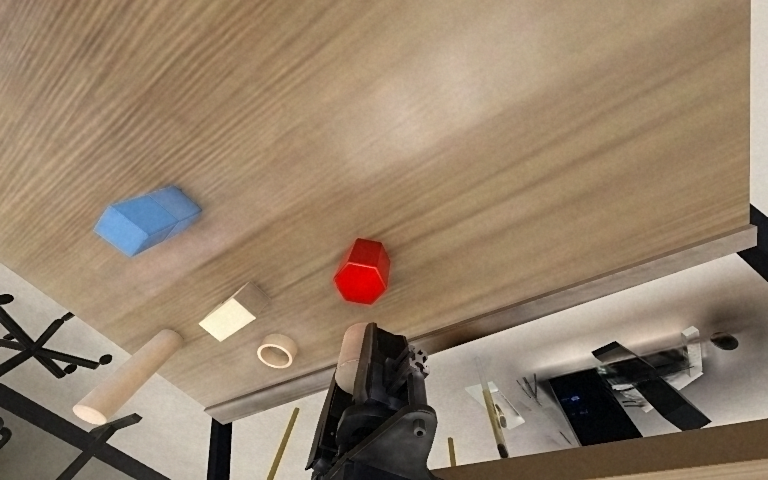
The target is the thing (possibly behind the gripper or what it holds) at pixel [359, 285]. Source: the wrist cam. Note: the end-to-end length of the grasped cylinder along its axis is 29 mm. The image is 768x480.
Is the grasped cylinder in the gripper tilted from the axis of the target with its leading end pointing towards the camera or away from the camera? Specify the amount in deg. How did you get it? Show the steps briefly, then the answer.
Leading end at (365, 338)
10 mm back along its center line: (364, 351)
If it were straight, that would be at (363, 351)
The difference has a component of 0.8 px towards the camera
At about 1.09 px/mm, that's 0.8 / 1.09 = 0.7 mm
Its rear end leans asin(0.7 / 10) = 4° that way, so its leading end points away from the camera
So: 4° away
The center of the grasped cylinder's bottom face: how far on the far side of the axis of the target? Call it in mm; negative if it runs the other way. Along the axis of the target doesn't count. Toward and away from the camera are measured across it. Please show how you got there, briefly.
Leading end at (365, 338), target at (359, 285)
Gap along the axis ≈ 36.2 mm
Pushed straight on, it lands at (373, 302)
Its miss has a component of 13.3 px away from the camera
Scale that way ≈ 1.01 px/mm
Offset = 13.3 / 1.01 = 13.2 mm
So: +13.2
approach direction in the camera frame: [0.10, -0.45, 0.89]
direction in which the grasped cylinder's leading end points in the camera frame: [0.03, -0.40, 0.92]
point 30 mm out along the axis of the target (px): (351, 313)
